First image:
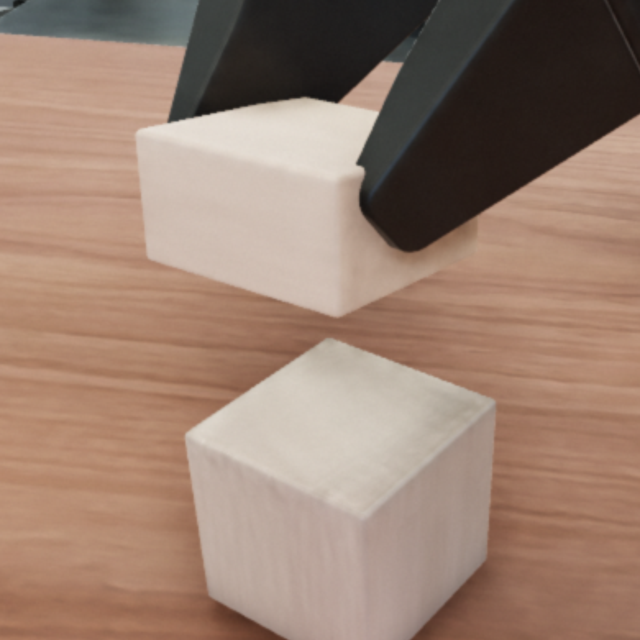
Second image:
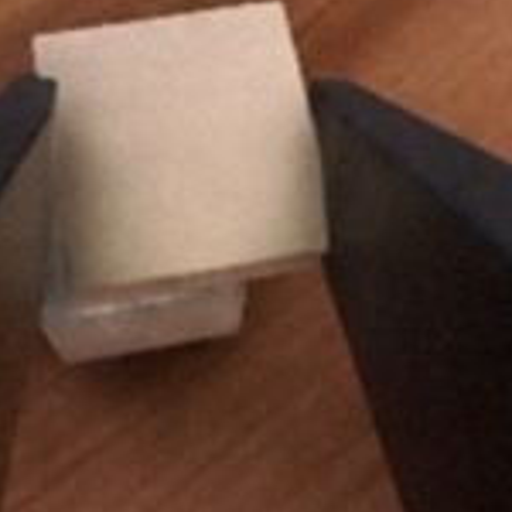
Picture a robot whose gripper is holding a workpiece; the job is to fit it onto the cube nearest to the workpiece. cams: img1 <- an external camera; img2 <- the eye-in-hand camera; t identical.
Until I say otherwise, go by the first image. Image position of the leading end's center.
[317, 257]
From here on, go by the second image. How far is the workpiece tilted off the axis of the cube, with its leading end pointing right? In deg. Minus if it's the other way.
-4
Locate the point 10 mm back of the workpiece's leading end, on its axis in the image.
[178, 150]
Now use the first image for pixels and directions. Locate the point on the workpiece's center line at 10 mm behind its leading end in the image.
[316, 176]
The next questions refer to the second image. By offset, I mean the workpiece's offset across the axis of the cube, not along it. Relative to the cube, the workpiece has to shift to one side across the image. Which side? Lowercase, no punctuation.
left
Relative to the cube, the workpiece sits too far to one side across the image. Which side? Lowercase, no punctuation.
right
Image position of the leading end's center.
[171, 170]
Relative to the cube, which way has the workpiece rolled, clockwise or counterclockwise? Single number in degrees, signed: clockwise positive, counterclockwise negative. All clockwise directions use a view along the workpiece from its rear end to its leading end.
-1
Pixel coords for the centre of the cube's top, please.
[126, 203]
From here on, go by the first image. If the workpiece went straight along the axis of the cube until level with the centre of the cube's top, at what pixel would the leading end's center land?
[325, 388]
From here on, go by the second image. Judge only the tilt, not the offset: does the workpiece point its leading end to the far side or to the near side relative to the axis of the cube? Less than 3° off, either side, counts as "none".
far side
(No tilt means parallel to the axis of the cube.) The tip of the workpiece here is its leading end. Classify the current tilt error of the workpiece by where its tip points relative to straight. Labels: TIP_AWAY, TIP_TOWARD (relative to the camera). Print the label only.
TIP_AWAY
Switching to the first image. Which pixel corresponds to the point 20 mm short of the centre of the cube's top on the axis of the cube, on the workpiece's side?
[338, 276]
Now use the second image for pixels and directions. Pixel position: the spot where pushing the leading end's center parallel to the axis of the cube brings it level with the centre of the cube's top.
[171, 218]
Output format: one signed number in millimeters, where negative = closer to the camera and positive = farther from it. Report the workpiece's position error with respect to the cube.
-3
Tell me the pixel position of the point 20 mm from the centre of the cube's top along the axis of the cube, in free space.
[119, 151]
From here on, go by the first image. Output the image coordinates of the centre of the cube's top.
[344, 414]
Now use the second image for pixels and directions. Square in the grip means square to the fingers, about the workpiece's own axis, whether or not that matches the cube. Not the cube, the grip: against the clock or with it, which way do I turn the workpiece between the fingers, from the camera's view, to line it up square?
with
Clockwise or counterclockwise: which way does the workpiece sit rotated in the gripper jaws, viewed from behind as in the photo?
Counterclockwise
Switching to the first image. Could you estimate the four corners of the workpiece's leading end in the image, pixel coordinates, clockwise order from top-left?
[144, 260], [301, 208], [478, 254], [338, 321]
